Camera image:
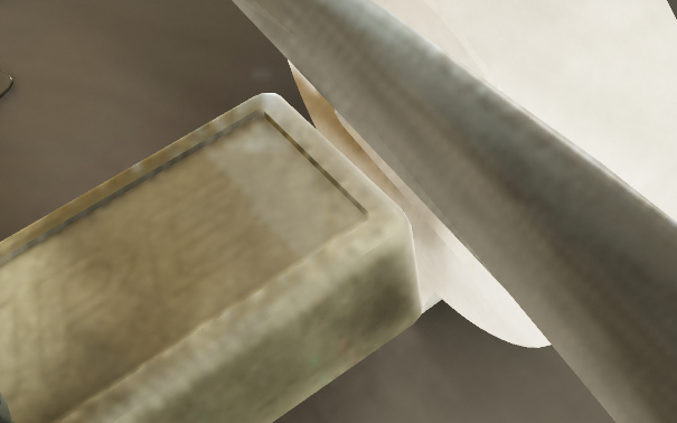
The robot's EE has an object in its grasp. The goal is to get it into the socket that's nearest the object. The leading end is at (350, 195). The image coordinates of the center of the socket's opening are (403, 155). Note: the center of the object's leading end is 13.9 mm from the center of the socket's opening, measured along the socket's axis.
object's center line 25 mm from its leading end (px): (249, 259)
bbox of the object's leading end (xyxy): [275, 86, 427, 307]
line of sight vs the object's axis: 72°
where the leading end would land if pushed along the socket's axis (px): (403, 161)

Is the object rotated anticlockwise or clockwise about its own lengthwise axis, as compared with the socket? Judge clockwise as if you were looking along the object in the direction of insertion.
anticlockwise

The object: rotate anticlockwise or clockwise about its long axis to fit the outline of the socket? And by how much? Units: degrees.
16° clockwise

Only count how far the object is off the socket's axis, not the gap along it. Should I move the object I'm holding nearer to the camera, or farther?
I should move it nearer.

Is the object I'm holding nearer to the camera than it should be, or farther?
It's farther than it should be.

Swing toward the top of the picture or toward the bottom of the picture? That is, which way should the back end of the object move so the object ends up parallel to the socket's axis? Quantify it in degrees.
1° down

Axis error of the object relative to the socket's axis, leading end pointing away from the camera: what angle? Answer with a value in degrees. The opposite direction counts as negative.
+2

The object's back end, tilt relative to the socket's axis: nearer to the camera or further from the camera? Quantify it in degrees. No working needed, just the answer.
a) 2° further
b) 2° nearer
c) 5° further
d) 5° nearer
b
